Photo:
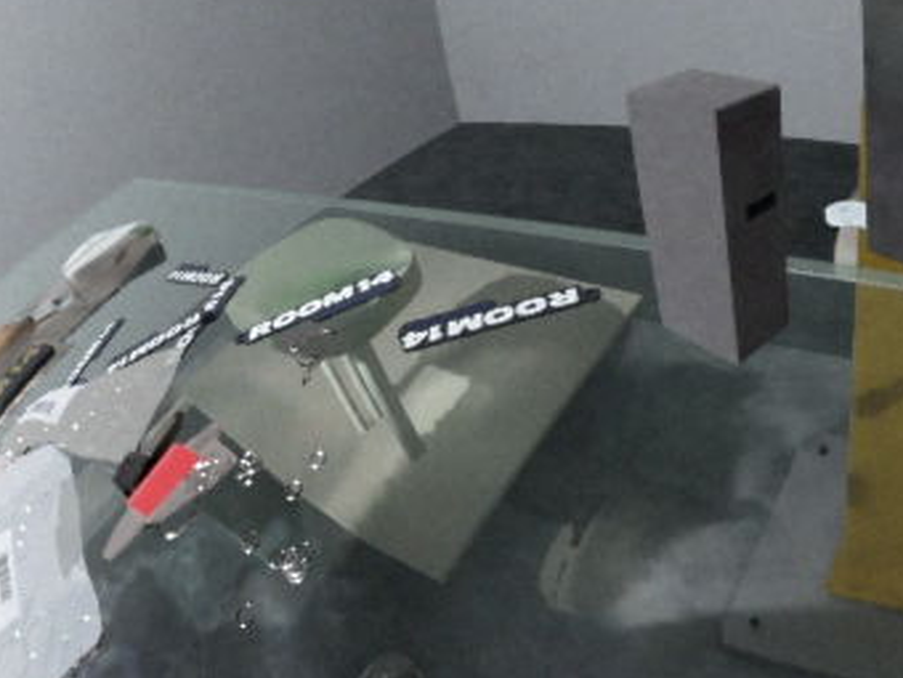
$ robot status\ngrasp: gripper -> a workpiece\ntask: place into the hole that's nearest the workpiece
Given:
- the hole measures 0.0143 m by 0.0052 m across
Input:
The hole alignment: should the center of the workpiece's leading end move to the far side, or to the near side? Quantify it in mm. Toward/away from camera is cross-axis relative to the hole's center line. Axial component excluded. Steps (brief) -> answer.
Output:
Leading end at [829, 210], hole at [761, 205]
Gap along the axis ≈ 26.2 mm
Pushed straight in, it lands at [760, 187]
Its miss has a component of 6.4 px to the near side
Scale that way ≈ 1.9 px/mm
Offset = 6.4 / 1.9 = 3.4 mm
Answer: 3.4 mm to the far side
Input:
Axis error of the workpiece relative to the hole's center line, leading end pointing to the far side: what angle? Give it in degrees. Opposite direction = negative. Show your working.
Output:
Leading end at [829, 210]
10 mm back along its center line: [858, 215]
If it were straight, that would be at [858, 220]
The difference has a component of 1.3 px to the near side
At about 1.67 px/mm, that's 1.3 / 1.67 = 0.8 mm
Its rear end leans asin(0.8 / 10) = 5° that way, so its leading end points to the far side
Answer: 5
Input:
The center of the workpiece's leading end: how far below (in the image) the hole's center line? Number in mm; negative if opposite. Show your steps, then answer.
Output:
Leading end at [829, 210], hole at [761, 205]
Gap along the axis ≈ 26.2 mm
Pushed straight in, it lands at [760, 187]
Its miss has a component of 16.9 px toward the top of the picture
Scale that way ≈ 3.17 px/mm
Offset = 16.9 / 3.17 = 5.3 mm
Answer: -5.3
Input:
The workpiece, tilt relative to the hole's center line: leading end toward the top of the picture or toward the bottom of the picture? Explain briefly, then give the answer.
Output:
Leading end at [829, 210]
10 mm back along its center line: [858, 215]
If it were straight, that would be at [858, 220]
The difference has a component of 4.2 px toward the top of the picture
At about 3.54 px/mm, that's 4.2 / 3.54 = 1.2 mm
Its rear end leans asin(1.2 / 10) = 7° that way, so its leading end points toward the bottom of the picture
Answer: down
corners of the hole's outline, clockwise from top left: [746, 207], [775, 190], [776, 204], [747, 222]
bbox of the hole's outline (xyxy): [746, 190, 776, 222]
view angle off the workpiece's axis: 55°
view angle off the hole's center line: 53°
